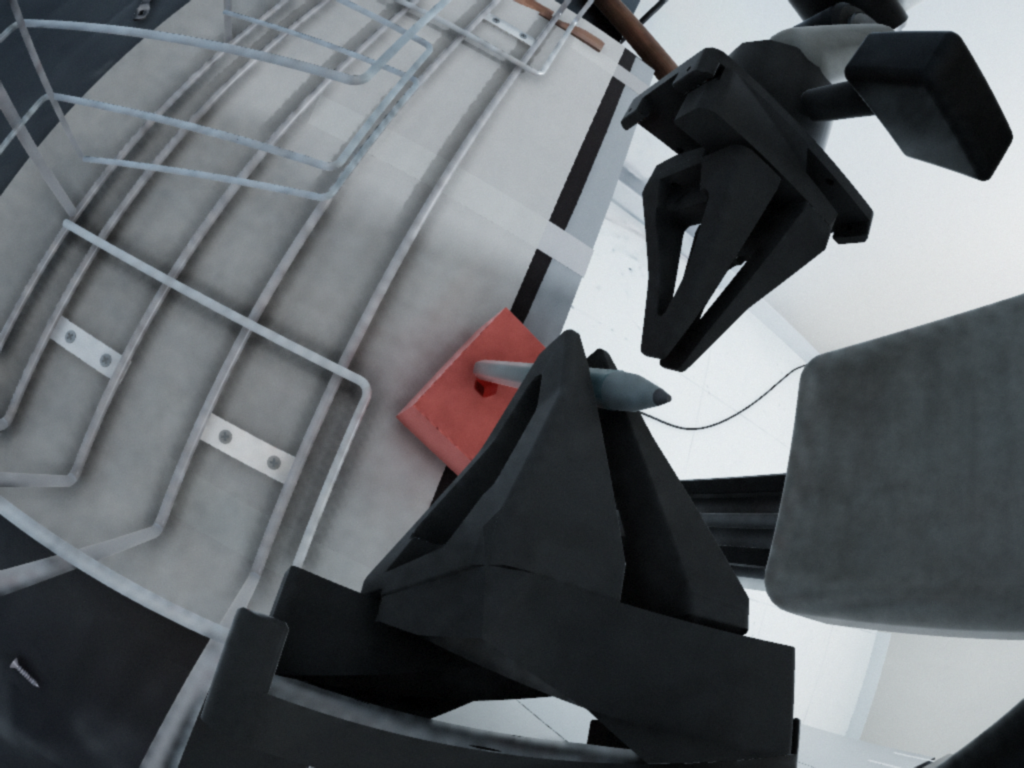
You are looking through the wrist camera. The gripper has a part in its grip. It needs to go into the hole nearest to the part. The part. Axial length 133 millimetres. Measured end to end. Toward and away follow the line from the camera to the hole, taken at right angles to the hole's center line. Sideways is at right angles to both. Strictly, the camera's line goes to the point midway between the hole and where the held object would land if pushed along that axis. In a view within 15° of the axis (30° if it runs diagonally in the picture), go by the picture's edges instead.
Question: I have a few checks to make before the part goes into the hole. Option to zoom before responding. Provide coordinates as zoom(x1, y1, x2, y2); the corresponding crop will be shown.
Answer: zoom(440, 330, 540, 430)
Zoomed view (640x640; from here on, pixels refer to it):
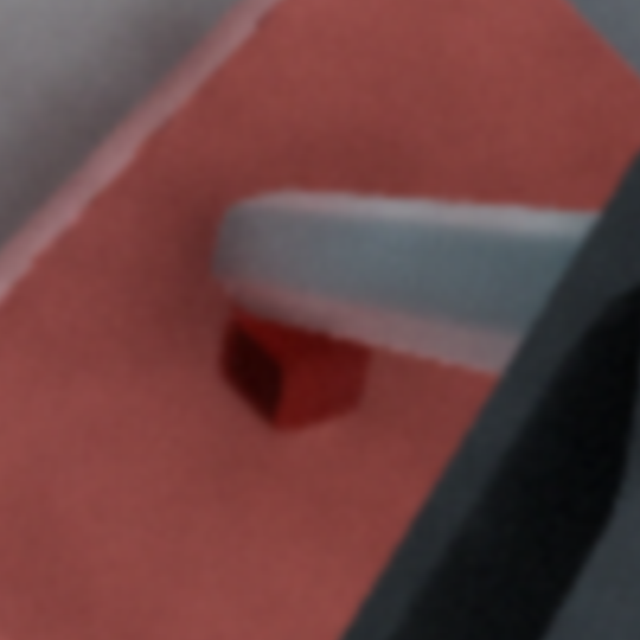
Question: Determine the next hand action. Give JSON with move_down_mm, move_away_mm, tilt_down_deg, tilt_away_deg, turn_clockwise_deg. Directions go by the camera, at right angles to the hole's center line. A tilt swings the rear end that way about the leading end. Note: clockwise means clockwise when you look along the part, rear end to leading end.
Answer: {"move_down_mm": 6.6, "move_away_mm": -0.1, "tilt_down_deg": -10, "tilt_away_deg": 13, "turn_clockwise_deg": 0}
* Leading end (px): (270, 253)
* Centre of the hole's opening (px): (297, 349)
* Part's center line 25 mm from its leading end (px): (374, 269)
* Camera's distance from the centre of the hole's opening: 21.4 cm
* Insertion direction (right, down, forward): [-0.41, 0.19, 0.89]
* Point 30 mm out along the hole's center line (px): (480, 256)
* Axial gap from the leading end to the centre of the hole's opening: 4 mm
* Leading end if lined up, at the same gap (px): (316, 339)
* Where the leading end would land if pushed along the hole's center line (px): (252, 264)
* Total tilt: 16°
